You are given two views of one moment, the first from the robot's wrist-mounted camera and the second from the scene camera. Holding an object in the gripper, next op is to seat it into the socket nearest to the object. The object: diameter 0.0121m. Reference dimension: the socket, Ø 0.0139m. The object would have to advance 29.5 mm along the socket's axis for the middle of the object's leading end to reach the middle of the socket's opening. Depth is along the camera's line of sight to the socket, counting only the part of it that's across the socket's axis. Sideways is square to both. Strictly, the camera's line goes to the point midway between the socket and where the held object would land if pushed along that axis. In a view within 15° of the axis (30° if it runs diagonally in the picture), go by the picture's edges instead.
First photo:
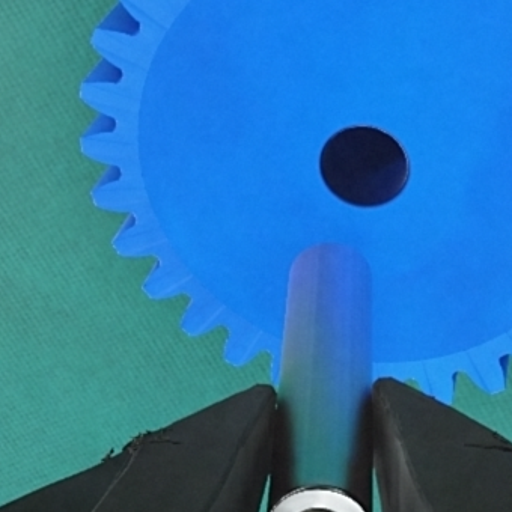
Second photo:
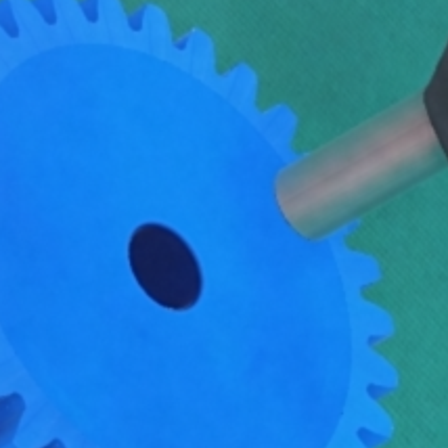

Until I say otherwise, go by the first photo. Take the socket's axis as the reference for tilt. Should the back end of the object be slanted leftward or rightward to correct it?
It should be slanted leftward.
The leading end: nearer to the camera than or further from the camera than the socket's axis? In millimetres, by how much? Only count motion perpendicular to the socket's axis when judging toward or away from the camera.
further, 3 mm
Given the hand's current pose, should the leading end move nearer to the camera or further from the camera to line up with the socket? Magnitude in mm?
nearer, 3 mm
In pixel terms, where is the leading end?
[330, 276]
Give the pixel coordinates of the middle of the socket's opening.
[364, 167]
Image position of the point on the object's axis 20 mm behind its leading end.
[327, 356]
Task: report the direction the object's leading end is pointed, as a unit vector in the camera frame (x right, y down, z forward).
[0.08, -0.56, 0.82]
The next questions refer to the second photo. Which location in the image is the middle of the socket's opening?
[166, 266]
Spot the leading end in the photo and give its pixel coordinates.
[299, 205]
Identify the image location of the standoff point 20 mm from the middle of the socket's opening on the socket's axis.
[249, 212]
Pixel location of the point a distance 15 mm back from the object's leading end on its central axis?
[376, 162]
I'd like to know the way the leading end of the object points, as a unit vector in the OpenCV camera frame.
[-0.75, 0.42, 0.51]
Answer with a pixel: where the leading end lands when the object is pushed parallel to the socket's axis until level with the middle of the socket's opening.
[174, 284]
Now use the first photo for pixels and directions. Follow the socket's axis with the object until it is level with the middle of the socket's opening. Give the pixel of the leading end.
[362, 184]
